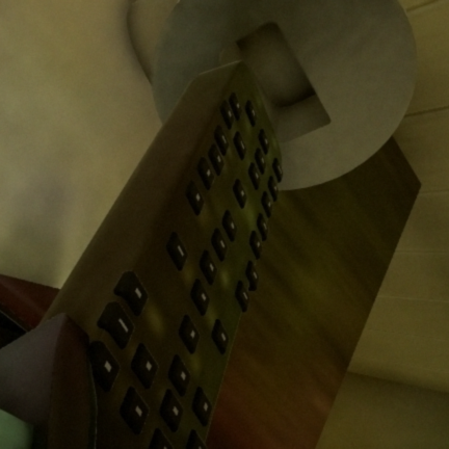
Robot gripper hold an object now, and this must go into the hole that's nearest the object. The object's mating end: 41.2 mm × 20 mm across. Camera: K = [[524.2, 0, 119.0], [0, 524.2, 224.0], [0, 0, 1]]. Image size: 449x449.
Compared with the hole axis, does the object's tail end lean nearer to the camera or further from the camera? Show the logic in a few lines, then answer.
Leading end at (241, 115)
50 mm back along its center line: (202, 206)
If it were straight, that would be at (219, 204)
The difference has a component of 5.4 px further from the camera
At about 2.94 px/mm, that's 5.4 / 2.94 = 1.8 mm
Its tail end leans asin(1.8 / 50) = 2° that way, so its leading end points nearer to the camera
Answer: Further
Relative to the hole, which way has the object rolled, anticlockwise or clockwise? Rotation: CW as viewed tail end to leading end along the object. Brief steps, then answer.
Across its leading end, its midline runs from (217, 121) to (266, 108)
Matched to the hole, that would run from (218, 125) to (264, 104)
So it's rolled about 9° clockwise
Answer: Clockwise
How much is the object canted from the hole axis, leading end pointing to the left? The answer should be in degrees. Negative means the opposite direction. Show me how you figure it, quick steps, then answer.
Leading end at (241, 115)
50 mm back along its center line: (202, 206)
If it were straight, that would be at (219, 204)
The difference has a component of 16.8 px to the left
At about 3.78 px/mm, that's 16.8 / 3.78 = 4.4 mm
Its tail end leans asin(4.4 / 50) = 5° that way, so its leading end points to the right
Answer: -5
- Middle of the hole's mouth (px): (273, 88)
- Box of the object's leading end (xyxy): [203, 63, 280, 159]
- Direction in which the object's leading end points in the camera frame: [0.37, -0.63, 0.68]
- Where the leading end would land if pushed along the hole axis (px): (248, 85)
